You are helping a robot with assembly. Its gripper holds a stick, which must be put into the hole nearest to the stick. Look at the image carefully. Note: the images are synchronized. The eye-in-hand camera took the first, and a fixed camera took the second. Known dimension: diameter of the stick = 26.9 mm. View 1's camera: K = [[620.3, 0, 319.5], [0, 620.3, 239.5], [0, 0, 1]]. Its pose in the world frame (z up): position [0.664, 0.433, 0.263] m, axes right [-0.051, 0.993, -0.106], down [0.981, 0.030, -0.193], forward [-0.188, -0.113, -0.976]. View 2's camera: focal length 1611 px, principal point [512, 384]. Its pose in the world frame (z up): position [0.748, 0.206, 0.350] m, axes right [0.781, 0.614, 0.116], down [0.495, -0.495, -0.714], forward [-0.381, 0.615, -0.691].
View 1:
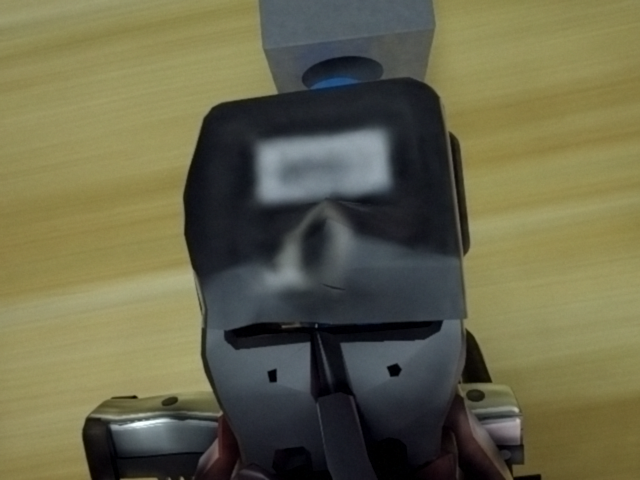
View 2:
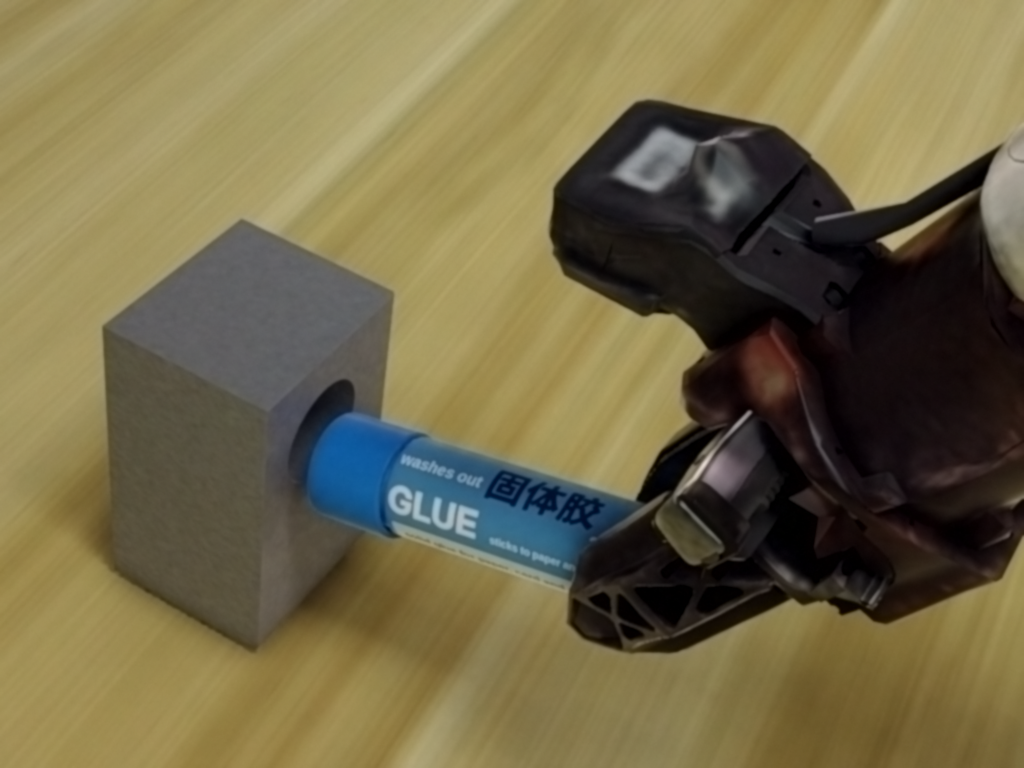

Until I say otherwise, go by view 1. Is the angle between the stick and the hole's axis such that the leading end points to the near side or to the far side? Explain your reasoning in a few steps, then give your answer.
If it were straight, the stick would be seen about 66° from end-on
It's seen about 52° from end-on
Its tail end leans 66 - 52 = 14° to the near side, so its leading end points to the far side
=> Far side

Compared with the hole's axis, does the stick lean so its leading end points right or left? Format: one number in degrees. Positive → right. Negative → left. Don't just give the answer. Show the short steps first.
Leading end at [338, 102]
10 mm back along its center line: [340, 125]
If it were straight, that would be at [341, 128]
The difference has a component of 0.7 px left
At about 2.88 px/mm, that's 0.7 / 2.88 = 0.2 mm
Its tail end leans asin(0.2 / 10) = 1° that way, so its leading end points right
=> 1

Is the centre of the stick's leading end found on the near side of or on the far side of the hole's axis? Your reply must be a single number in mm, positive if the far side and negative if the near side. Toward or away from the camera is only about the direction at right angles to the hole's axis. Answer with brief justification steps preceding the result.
View 1: leading end at [338, 102], hole at [342, 76]
View 2: leading end at [339, 463], hole at [322, 431]
Let g be the gap along the axis, d the offset away from view 1's camera, and s the offset to the right in view 1
s ≈ -2.3 mm
In view 1 it looks 8.6 mm out along the axis: 0.9 g + 0.44 d = 8.6
In view 2 it looks 5.1 mm across the axis (down is positive): 0.65 d - 0.76 s = 5.1
Solving: g = 7.0 mm, d = 5.2 mm
=> 5.2
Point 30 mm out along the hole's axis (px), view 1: [351, 158]
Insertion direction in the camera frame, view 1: [-0.09, -0.98, 0.20]
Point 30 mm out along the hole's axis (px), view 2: [425, 484]
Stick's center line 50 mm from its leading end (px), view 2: [513, 520]
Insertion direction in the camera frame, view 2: [-0.86, -0.42, 0.29]
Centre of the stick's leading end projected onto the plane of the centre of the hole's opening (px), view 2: [315, 451]
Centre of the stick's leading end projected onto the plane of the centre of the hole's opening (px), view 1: [336, 83]

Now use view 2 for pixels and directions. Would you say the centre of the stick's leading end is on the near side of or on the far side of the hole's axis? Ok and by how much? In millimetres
Far side, 2.4 mm

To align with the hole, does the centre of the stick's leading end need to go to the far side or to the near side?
Near side
